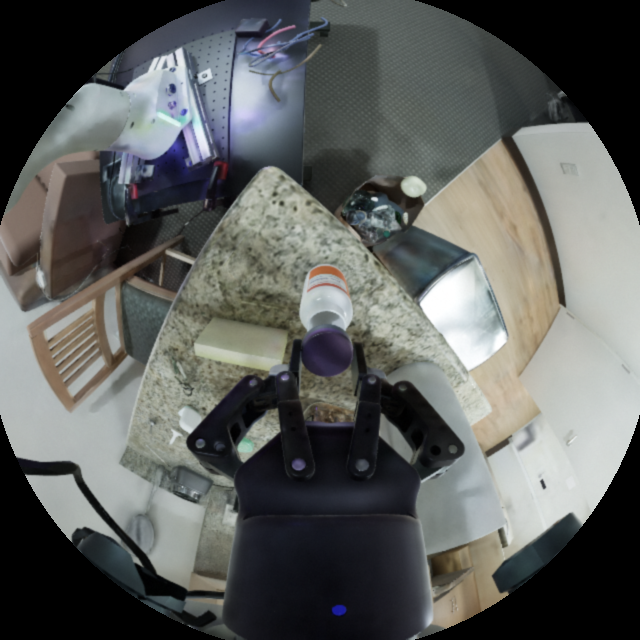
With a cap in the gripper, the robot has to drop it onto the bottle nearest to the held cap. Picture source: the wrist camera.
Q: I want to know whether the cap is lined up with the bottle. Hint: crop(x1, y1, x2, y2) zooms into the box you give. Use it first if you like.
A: crop(280, 280, 390, 390)
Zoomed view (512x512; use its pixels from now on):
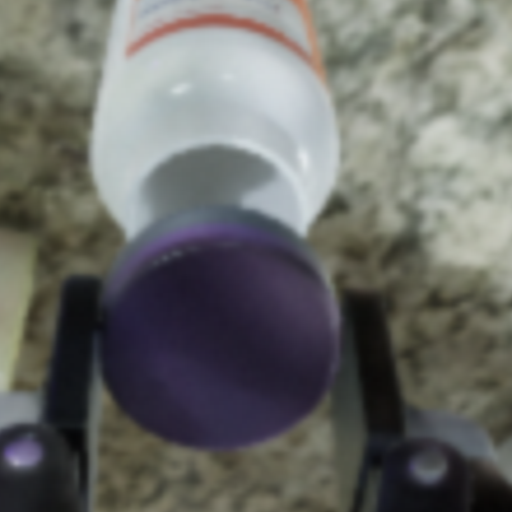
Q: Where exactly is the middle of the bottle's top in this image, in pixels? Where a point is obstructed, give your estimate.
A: x=216, y=218
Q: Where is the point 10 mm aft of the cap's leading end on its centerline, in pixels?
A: x=219, y=342
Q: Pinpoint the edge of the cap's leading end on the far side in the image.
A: x=219, y=410
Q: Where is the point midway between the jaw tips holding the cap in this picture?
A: x=218, y=323
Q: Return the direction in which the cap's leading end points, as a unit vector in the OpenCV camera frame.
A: [-0.01, -0.37, 0.93]
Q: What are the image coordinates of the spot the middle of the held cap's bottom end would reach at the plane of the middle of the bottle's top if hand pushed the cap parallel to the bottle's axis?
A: x=215, y=239
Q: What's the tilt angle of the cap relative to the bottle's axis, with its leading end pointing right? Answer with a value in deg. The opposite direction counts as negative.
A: -2
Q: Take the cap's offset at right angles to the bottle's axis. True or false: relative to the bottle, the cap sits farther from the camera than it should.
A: True
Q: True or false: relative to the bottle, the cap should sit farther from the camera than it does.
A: False
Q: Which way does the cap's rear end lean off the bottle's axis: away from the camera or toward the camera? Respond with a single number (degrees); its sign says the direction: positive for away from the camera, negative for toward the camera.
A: -9
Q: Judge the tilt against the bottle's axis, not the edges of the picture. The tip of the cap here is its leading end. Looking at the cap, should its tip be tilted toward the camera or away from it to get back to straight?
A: toward
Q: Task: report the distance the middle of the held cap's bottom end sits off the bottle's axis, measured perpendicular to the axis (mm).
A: 4.5 mm
